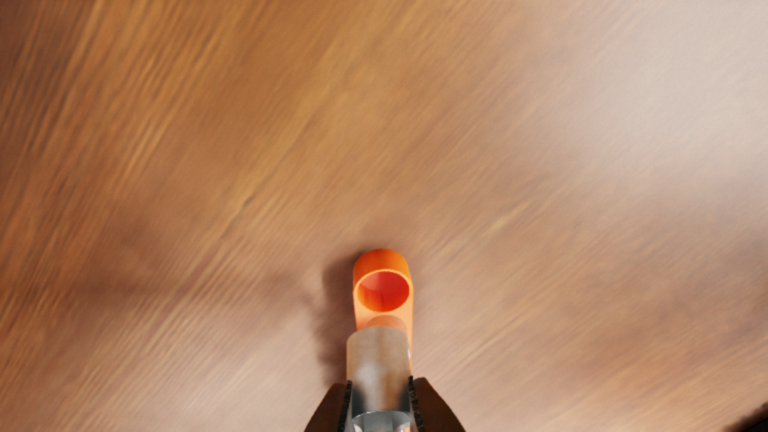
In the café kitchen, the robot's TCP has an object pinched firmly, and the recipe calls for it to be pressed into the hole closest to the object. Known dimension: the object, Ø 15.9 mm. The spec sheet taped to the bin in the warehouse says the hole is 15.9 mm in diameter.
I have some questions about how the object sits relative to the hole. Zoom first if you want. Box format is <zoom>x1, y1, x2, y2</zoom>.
<zoom>260, 152, 540, 432</zoom>
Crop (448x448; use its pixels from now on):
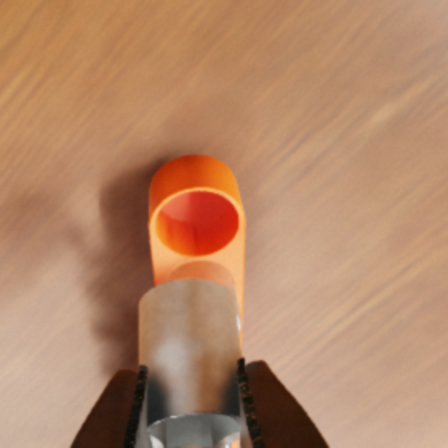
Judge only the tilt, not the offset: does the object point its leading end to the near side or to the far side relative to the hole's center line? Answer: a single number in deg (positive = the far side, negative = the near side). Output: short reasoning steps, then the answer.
Leading end at [186, 301]
20 mm back along its center line: [195, 430]
If it were straight, that would be at [195, 412]
The difference has a component of 21.4 px to the far side
At about 4.47 px/mm, that's 21.4 / 4.47 = 4.8 mm
Its back end leans asin(4.8 / 20) = 14° that way, so its leading end points to the near side
=> -14
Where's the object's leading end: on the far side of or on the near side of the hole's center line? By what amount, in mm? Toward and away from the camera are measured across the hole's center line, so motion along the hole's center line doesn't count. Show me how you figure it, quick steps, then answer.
Leading end at [186, 301], hole at [197, 224]
Gap along the axis ≈ 19.3 mm
Pushed straight in, it lands at [180, 225]
Its miss has a component of 1.2 px to the near side
Scale that way ≈ 4.05 px/mm
Offset = 1.2 / 4.05 = 0.3 mm
=> 0.3 mm to the near side
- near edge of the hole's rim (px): [194, 191]
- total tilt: 14 degrees
